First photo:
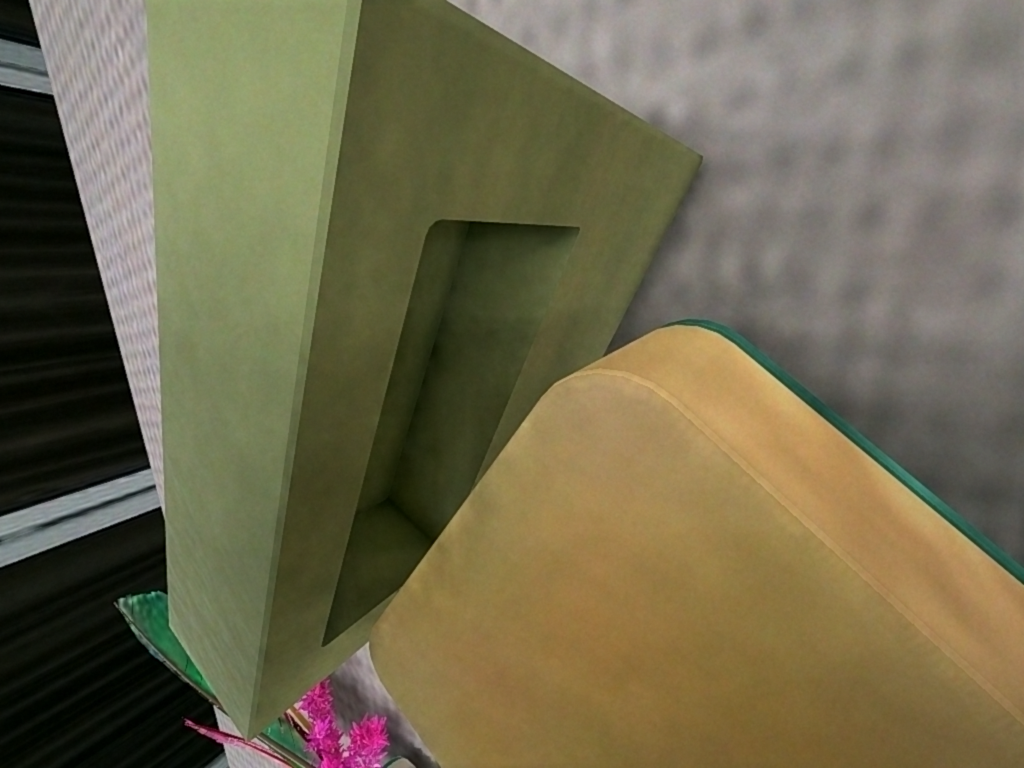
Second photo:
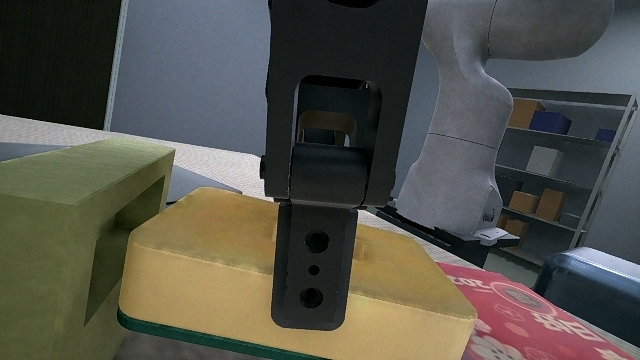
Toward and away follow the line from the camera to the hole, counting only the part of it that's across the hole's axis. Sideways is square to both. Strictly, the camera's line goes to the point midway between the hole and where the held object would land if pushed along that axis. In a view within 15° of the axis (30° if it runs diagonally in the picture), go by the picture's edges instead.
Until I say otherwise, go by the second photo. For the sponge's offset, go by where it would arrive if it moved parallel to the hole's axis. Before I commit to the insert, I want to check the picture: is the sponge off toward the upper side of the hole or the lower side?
It's off toward the lower side in the picture.
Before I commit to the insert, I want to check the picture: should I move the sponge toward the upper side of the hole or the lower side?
Move it toward the upper side in the picture.
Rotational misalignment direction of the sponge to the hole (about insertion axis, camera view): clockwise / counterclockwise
counterclockwise
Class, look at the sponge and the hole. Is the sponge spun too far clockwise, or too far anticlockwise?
anticlockwise
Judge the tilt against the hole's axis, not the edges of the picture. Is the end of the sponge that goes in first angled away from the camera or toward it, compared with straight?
away
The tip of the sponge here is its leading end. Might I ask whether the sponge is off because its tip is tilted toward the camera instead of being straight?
No
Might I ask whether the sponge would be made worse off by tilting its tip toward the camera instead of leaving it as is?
No
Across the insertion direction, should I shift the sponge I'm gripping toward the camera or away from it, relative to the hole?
I should shift it toward the camera.
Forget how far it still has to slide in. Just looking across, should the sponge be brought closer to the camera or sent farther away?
closer
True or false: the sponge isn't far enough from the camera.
False
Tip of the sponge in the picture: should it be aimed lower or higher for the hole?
lower
